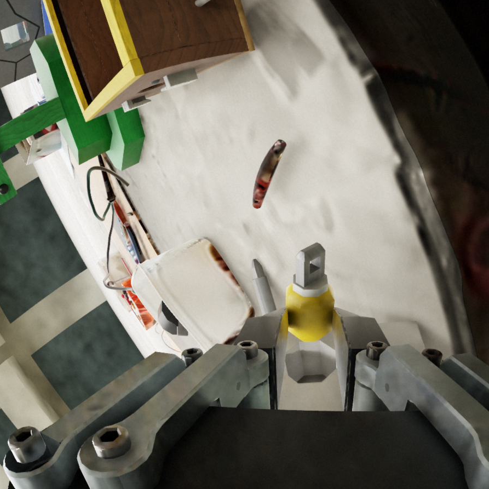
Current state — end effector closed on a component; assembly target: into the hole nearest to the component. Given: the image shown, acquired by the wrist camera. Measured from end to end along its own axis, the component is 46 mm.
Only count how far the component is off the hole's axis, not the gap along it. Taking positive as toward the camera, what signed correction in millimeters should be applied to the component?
+8.0 mm

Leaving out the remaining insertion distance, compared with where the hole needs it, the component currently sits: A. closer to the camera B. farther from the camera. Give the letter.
B

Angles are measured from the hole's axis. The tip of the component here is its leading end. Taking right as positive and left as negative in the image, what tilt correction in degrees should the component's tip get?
6.6°

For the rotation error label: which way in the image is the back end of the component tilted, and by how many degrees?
Right, 6.6°

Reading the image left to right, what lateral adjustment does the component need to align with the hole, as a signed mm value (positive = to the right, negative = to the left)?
-1.3 mm

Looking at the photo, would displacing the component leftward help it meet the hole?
Yes

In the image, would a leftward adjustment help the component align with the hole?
Yes
